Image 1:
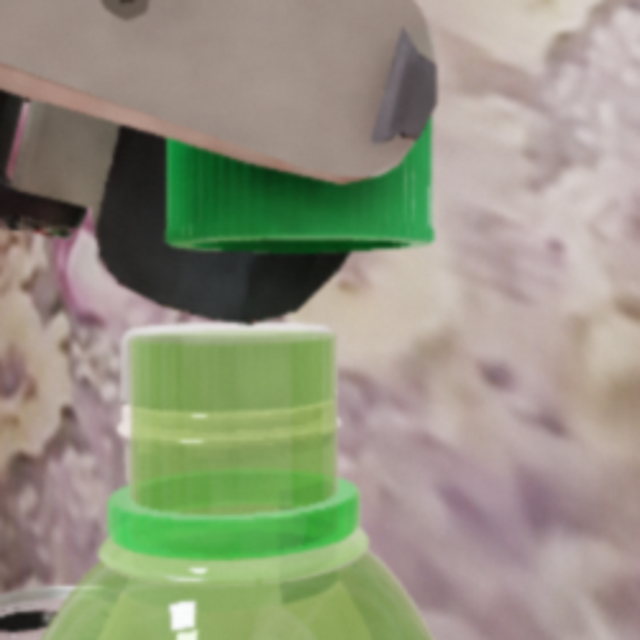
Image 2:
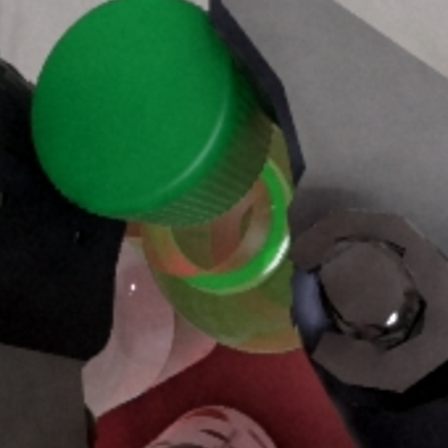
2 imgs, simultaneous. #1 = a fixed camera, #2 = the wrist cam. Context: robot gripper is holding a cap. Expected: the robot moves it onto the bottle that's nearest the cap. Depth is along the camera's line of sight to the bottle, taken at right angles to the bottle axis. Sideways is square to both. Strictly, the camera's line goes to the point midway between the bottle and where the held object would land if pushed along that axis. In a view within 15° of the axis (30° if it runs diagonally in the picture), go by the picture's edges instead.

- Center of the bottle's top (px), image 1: x=236, y=491
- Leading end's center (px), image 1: x=302, y=245
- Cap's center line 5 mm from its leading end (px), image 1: x=301, y=203
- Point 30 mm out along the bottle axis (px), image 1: x=233, y=249
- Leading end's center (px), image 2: x=180, y=126
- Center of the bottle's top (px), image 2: x=211, y=208
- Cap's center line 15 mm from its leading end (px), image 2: x=140, y=102
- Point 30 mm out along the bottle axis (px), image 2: x=161, y=189
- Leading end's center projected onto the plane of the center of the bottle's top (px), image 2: x=224, y=160
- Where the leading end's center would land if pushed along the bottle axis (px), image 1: x=304, y=500

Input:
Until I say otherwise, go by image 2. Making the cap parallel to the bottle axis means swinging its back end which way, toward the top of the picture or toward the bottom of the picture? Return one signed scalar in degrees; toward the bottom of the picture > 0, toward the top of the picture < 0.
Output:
-2

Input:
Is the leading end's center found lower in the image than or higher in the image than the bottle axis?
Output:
Higher

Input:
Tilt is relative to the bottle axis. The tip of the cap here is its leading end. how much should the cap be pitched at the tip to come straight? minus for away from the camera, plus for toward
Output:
-2°

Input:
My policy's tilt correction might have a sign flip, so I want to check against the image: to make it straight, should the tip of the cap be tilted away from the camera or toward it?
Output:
The tip should be tilted away from the camera.

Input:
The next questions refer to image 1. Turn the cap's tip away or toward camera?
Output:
away

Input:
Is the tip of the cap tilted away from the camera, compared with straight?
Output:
No
